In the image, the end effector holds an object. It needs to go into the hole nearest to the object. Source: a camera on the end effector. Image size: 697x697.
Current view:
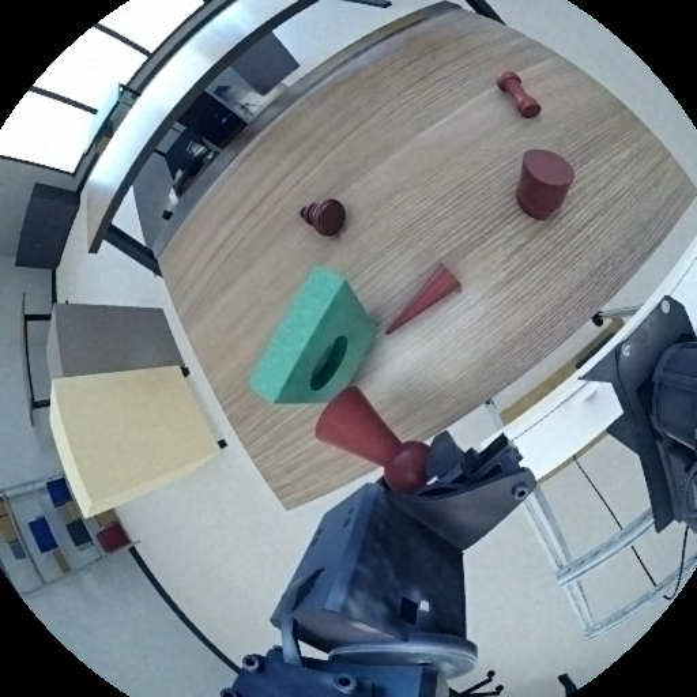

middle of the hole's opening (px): (329, 363)
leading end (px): (335, 411)
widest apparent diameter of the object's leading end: 66 px
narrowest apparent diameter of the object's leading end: 23 px
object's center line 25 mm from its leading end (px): (370, 437)
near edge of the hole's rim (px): (321, 355)
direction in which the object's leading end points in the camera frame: [-0.77, -0.48, 0.42]
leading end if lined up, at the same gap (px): (358, 380)
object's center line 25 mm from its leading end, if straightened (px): (372, 434)
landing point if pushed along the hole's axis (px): (306, 393)
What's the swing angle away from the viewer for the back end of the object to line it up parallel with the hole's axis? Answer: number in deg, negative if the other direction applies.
7
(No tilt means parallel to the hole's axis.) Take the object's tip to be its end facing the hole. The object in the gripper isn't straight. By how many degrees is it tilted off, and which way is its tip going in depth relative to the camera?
7°, tip away from the camera
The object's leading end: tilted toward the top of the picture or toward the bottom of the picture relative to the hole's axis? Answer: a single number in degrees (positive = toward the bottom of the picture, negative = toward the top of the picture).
-4
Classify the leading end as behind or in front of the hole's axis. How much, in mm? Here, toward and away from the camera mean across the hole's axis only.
Hard to tell from this view: somewhere between 12.0 mm in front and 1.0 mm in front. I'd look again from closer, or from another side.
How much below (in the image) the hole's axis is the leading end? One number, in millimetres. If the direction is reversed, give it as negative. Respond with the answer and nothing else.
22.9
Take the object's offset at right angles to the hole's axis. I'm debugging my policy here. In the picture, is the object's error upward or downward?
Downward
